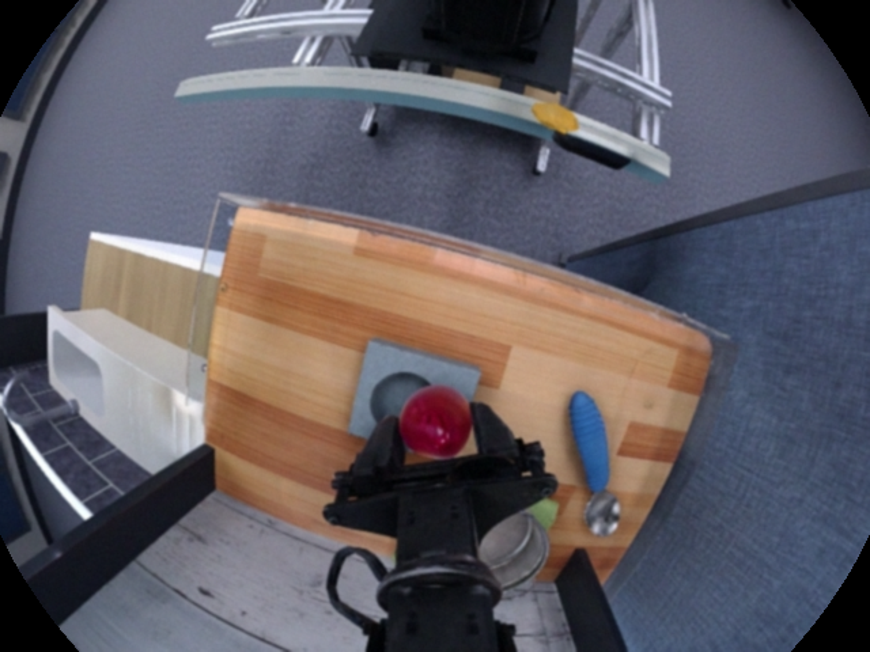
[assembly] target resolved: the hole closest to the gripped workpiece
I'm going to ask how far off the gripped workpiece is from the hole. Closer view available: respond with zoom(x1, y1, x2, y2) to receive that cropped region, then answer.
zoom(360, 260, 610, 510)
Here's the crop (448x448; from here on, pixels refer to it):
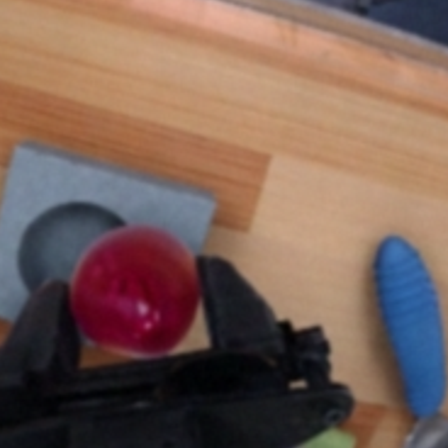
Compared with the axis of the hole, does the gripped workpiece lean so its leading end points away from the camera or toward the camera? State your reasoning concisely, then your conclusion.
Leading end at [137, 284]
30 mm back along its center line: [134, 311]
If it were straight, that would be at [132, 321]
The difference has a component of 9.3 px toward the camera
At about 3.14 px/mm, that's 9.3 / 3.14 = 3.0 mm
Its tail end leans asin(3.0 / 30) = 6° that way, so its leading end points away from the camera
Answer: away
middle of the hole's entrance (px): [78, 262]
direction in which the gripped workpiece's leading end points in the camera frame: [0.03, 0.01, 1.00]
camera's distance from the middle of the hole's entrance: 20.7 cm
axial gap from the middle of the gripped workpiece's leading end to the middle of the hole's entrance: 5.5 mm
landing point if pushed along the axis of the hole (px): [137, 279]
